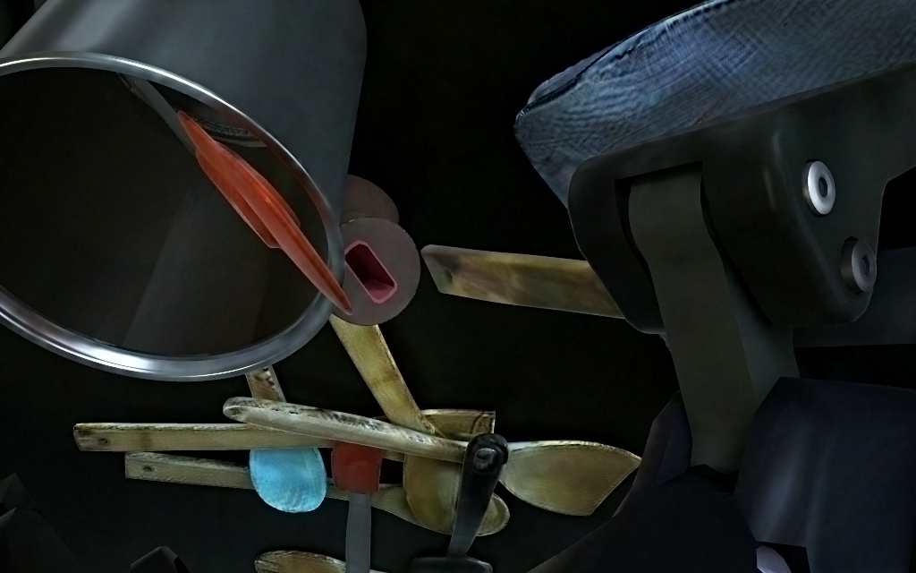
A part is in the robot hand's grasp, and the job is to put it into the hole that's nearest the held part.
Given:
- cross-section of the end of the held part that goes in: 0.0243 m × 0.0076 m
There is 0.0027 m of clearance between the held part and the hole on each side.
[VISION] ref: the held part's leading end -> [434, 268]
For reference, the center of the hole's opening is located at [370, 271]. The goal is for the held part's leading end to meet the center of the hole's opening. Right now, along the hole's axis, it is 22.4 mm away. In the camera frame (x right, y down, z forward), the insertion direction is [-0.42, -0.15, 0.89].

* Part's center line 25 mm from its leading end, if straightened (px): [456, 275]
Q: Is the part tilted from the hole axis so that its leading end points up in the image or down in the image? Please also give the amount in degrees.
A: 5 deg down
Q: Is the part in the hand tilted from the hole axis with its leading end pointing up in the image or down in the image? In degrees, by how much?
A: 5 deg down
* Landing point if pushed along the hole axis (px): [416, 262]
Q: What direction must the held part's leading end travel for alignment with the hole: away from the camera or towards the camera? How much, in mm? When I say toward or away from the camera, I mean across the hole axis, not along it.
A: 21.4 mm towards
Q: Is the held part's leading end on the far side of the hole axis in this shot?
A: Yes
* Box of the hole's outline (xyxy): [345, 244, 394, 299]
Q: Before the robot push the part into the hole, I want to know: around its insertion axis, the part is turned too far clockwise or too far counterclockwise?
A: Too far clockwise
